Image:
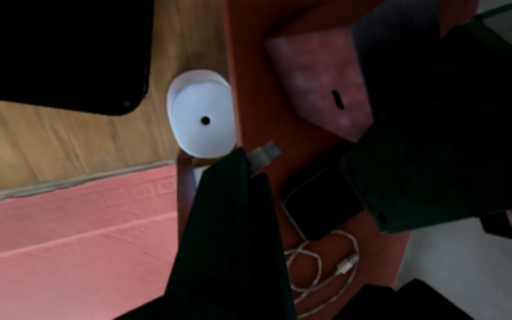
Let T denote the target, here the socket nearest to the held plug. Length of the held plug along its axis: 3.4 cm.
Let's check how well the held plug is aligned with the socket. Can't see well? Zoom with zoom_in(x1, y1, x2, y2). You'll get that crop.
zoom_in(230, 40, 380, 190)
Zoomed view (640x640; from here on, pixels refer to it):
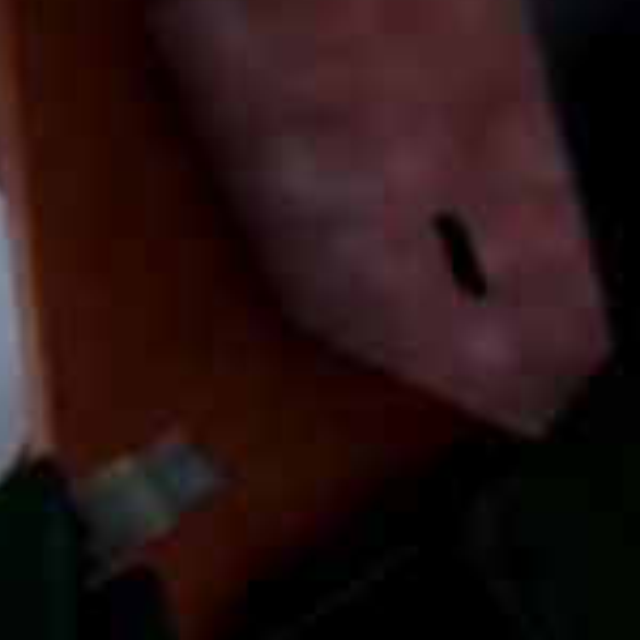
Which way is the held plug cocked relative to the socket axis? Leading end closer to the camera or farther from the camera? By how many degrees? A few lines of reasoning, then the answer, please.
If it were straight, the held plug would be seen about 82° from end-on
It's seen about 95° from end-on
Its rear end leans 95 - 82 = 13° farther from the camera, so its leading end points closer to the camera
Final answer: 13° closer
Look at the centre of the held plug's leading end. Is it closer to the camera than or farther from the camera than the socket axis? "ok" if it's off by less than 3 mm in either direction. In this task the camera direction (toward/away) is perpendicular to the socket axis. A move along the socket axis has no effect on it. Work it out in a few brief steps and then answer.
Leading end at [200, 452], socket at [460, 255]
Gap along the axis ≈ 39.7 mm
Pushed straight in, it lands at [484, 257]
Its miss has a component of 19.0 px closer to the camera
Scale that way ≈ 4.18 px/mm
Offset = 19.0 / 4.18 = 4.5 mm
Final answer: closer
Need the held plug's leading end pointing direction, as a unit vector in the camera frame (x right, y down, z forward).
[0.80, -0.56, -0.19]
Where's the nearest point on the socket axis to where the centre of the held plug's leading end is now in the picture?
[187, 443]
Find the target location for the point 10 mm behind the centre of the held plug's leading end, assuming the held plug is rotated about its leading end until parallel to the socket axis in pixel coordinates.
[128, 502]
